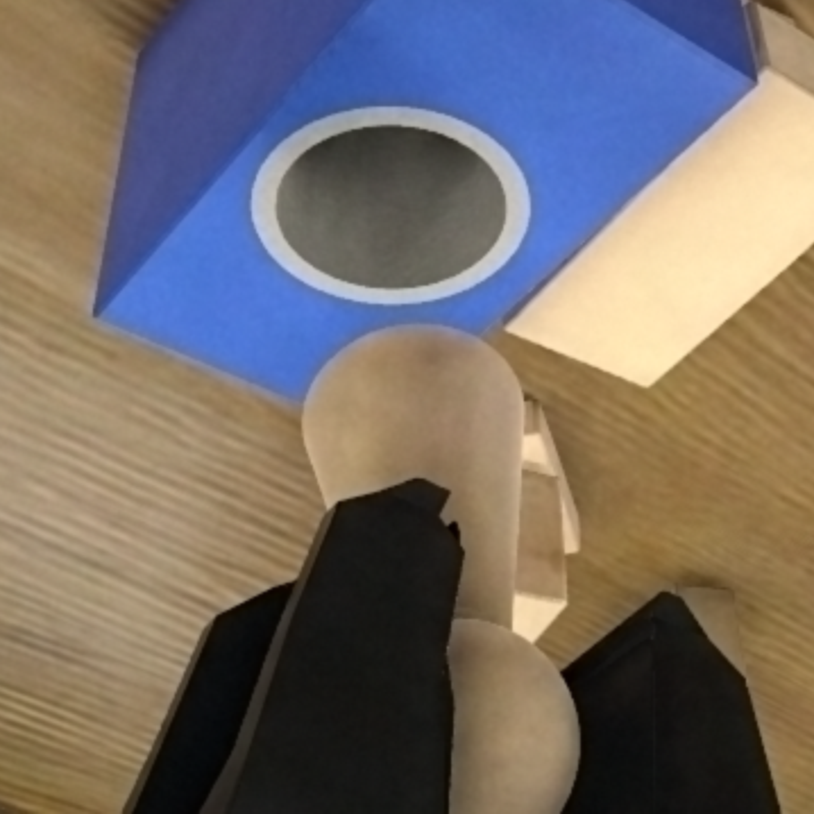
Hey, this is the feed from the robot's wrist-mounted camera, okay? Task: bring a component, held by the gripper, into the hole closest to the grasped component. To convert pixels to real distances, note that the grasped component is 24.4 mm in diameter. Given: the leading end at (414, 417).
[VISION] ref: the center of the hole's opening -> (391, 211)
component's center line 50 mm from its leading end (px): (458, 742)
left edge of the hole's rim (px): (275, 210)
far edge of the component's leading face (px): (415, 507)
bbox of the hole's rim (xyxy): [275, 125, 506, 289]
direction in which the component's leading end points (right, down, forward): [-0.15, -0.47, 0.87]
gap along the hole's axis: 0.038 m
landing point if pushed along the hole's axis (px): (414, 177)
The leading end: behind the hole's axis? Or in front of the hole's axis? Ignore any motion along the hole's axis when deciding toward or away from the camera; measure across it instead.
in front
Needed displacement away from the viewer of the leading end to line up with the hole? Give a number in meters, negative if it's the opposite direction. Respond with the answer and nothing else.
0.006
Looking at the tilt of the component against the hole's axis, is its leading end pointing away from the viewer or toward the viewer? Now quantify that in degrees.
away, 18°
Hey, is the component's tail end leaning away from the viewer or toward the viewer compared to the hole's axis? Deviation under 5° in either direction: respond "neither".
toward
